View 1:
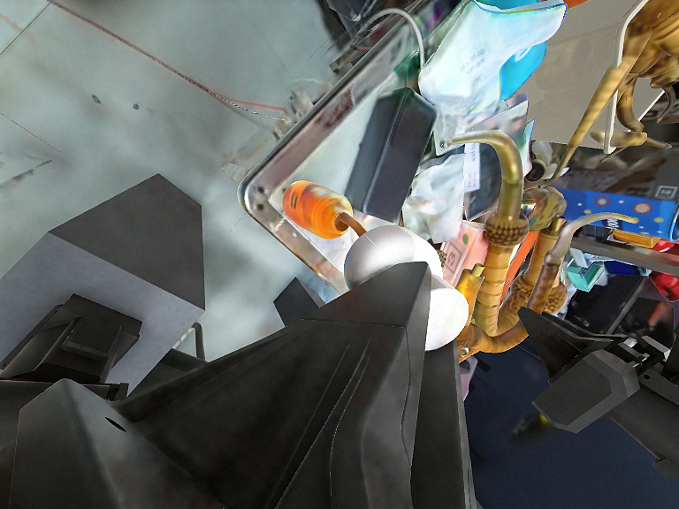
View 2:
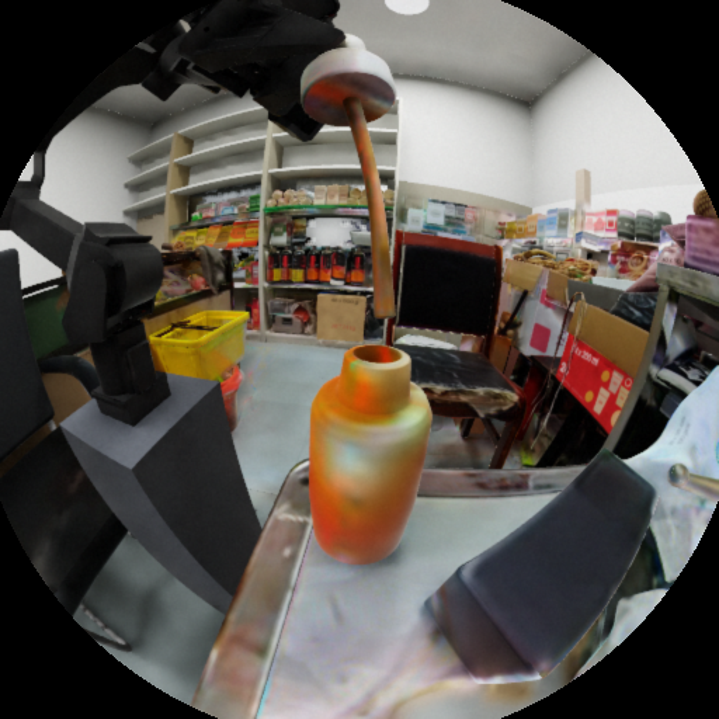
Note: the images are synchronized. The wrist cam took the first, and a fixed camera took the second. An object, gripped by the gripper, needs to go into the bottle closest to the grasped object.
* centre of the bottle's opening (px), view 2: [377, 353]
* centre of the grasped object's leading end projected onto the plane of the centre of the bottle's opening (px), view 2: [382, 345]
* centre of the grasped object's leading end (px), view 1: [343, 216]
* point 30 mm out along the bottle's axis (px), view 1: [362, 231]
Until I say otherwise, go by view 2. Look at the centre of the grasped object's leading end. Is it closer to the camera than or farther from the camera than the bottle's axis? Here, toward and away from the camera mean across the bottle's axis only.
farther
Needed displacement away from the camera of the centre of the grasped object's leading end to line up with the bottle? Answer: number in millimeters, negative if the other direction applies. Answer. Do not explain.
-8
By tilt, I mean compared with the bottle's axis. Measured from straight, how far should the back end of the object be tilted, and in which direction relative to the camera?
11°, toward the camera
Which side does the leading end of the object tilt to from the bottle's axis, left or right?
right
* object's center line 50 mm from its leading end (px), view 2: [367, 177]
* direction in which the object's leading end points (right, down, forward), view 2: [0.12, 0.97, 0.19]
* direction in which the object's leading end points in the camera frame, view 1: [-0.20, -0.36, 0.91]
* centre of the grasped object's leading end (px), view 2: [385, 318]
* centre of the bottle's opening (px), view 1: [342, 222]
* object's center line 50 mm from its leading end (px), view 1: [361, 235]
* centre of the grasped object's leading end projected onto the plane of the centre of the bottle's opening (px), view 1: [337, 213]
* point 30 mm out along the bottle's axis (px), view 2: [386, 254]
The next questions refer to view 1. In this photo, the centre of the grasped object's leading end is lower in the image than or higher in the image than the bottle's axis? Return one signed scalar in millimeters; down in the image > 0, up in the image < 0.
-4
